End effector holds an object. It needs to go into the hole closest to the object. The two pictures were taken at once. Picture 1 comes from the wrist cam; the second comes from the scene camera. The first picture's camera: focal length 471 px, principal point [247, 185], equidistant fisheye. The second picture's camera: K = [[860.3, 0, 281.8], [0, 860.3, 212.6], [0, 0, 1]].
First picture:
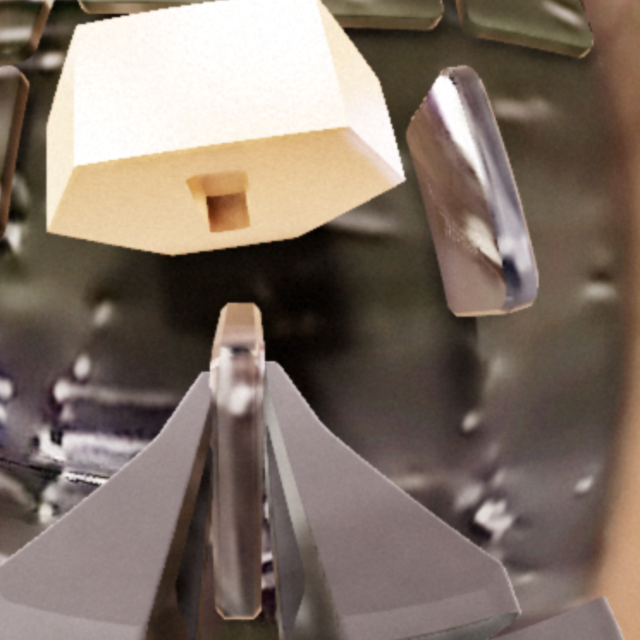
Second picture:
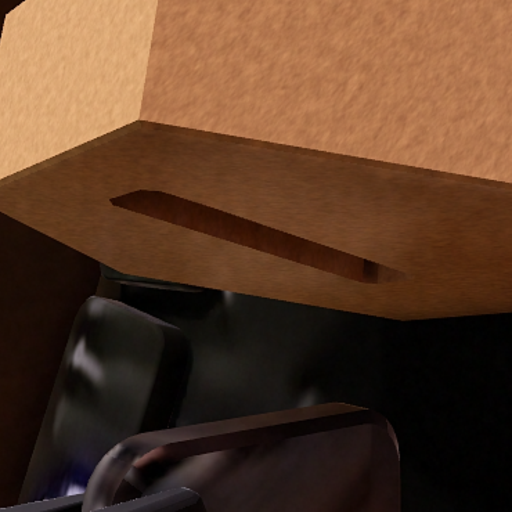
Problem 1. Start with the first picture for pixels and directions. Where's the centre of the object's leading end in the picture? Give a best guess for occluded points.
[239, 317]
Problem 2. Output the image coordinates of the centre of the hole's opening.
[225, 208]
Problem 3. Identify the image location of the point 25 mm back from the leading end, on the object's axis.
[240, 402]
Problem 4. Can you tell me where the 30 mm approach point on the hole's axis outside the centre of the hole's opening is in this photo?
[240, 315]
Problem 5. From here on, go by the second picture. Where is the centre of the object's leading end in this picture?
[259, 419]
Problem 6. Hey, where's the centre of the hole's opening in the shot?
[276, 243]
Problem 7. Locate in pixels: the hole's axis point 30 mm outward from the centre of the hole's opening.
[258, 416]
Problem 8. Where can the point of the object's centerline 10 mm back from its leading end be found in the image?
[258, 479]
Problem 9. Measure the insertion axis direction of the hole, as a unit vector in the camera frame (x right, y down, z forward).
[0.10, -0.95, 0.29]
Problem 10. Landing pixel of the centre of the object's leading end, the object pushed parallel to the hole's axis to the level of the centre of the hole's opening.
[277, 244]
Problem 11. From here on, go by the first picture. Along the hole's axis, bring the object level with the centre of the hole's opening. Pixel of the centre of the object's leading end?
[224, 208]
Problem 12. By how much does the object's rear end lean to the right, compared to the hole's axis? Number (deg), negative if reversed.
-8
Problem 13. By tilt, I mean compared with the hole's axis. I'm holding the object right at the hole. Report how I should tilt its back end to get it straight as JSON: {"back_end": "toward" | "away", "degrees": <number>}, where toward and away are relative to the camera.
{"back_end": "toward", "degrees": 14}
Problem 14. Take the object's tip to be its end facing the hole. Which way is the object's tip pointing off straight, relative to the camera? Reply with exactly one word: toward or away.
toward
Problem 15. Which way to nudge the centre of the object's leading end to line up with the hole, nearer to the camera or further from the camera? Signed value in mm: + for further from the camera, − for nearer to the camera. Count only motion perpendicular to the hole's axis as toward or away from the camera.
-0.4
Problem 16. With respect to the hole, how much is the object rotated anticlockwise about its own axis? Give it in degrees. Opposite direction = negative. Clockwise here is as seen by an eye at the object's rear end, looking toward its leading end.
0
